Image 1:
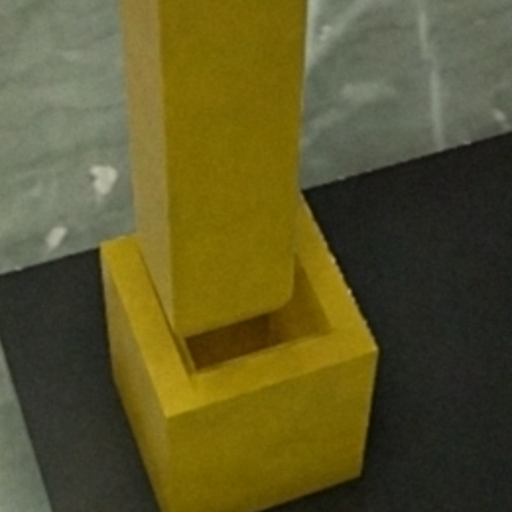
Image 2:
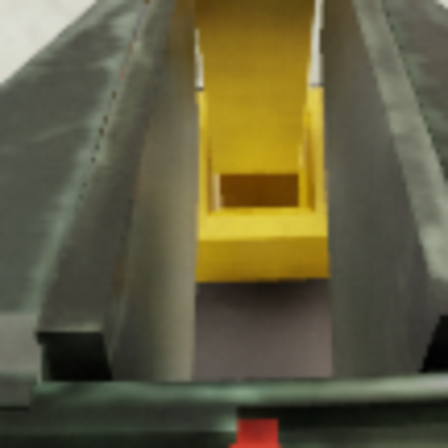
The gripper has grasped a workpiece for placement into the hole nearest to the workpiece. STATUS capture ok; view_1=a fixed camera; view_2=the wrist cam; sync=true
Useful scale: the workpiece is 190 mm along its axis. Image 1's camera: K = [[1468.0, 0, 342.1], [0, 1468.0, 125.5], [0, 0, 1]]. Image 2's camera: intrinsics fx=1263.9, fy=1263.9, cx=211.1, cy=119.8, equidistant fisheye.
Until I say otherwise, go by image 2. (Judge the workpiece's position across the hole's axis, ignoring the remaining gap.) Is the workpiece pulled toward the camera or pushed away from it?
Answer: pushed

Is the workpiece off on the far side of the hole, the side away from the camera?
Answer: Yes

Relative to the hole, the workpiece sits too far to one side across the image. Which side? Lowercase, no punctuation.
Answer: left

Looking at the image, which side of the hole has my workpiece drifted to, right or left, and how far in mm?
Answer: Left, 0.6 mm
